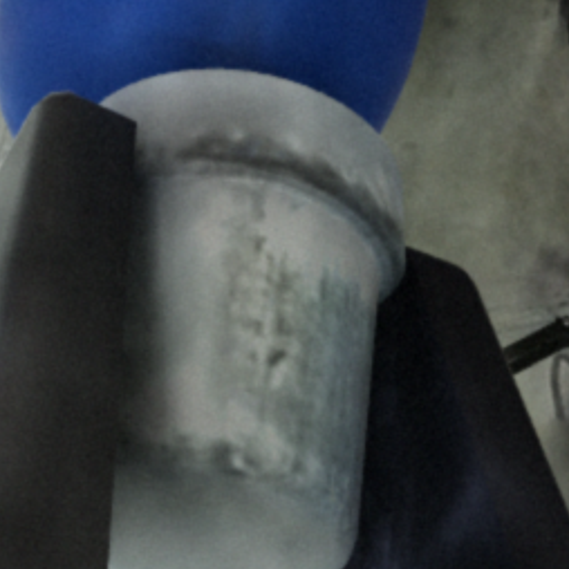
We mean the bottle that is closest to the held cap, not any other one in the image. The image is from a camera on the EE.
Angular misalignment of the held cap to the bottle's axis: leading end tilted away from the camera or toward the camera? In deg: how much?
Toward, 9.6 degrees
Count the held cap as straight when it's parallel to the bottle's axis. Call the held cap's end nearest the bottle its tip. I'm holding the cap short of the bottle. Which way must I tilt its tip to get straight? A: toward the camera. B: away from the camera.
B
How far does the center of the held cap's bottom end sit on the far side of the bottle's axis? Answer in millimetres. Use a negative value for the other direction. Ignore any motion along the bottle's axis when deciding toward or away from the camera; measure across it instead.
0.3
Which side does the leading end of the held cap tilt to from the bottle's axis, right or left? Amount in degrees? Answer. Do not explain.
Right, 0.8 degrees
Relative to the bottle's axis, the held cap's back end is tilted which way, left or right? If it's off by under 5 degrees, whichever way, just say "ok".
ok
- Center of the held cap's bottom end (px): (234, 180)
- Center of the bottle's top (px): (191, 132)
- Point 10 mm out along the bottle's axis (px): (175, 229)
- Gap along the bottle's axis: 4.1 mm
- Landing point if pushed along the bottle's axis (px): (238, 142)
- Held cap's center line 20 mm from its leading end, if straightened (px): (209, 426)
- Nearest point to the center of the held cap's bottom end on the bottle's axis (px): (185, 170)
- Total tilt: 9.6 degrees
